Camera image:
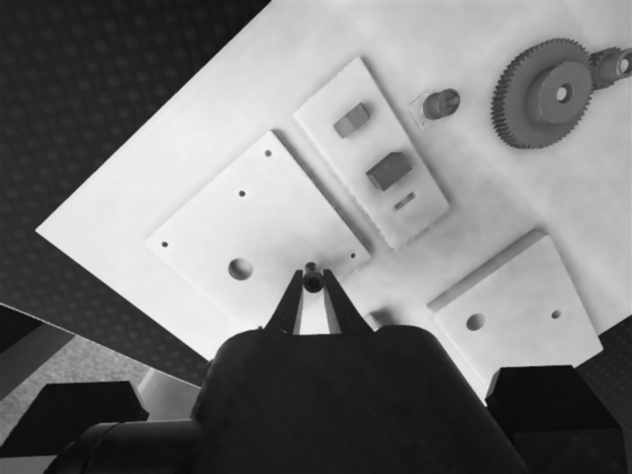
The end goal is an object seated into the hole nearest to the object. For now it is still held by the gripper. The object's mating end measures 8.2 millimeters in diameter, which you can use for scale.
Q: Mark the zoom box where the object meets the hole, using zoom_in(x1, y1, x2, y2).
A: zoom_in(260, 230, 360, 330)
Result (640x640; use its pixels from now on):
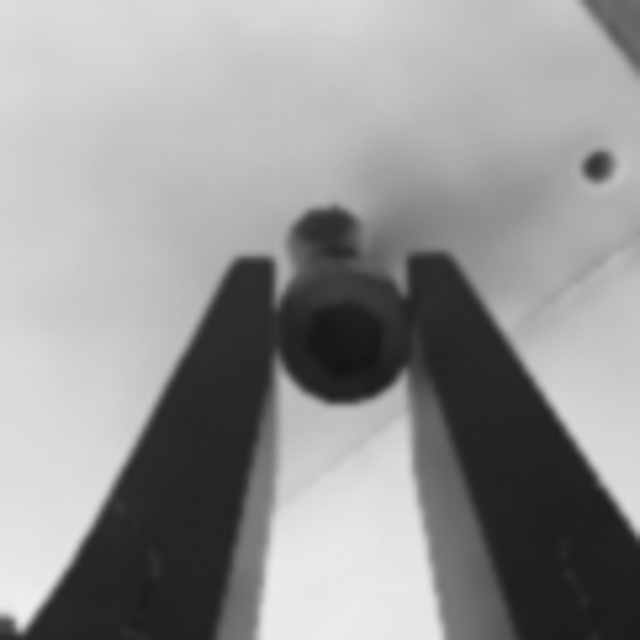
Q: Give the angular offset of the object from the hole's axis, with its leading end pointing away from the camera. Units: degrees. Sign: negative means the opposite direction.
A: 16.1
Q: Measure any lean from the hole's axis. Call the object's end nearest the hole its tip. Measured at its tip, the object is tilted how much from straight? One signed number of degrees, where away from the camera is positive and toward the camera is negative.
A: +16.1°
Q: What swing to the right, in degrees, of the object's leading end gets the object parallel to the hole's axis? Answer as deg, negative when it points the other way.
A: -0.6
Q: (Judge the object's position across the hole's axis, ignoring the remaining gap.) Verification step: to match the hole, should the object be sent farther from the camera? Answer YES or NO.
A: NO
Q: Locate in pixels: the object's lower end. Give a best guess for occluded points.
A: x=336, y=281
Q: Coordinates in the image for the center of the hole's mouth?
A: x=327, y=243
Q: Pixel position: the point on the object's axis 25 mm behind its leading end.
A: x=343, y=331
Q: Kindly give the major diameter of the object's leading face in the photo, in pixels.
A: 75 px
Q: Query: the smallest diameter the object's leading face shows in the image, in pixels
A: 73 px
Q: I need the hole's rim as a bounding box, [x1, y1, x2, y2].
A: [288, 207, 366, 279]
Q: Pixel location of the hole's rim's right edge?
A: x=366, y=235
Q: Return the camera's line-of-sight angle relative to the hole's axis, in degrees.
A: 25.9°
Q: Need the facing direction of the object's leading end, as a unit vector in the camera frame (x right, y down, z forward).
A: [-0.04, -0.05, 1.00]
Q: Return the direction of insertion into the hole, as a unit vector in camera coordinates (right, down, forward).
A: [-0.11, -0.32, 0.94]
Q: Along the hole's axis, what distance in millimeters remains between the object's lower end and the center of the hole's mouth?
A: 4 mm
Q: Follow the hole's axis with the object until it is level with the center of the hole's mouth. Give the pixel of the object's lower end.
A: x=333, y=267
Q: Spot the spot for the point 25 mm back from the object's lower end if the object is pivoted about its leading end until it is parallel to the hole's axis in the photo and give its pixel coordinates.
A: x=360, y=397
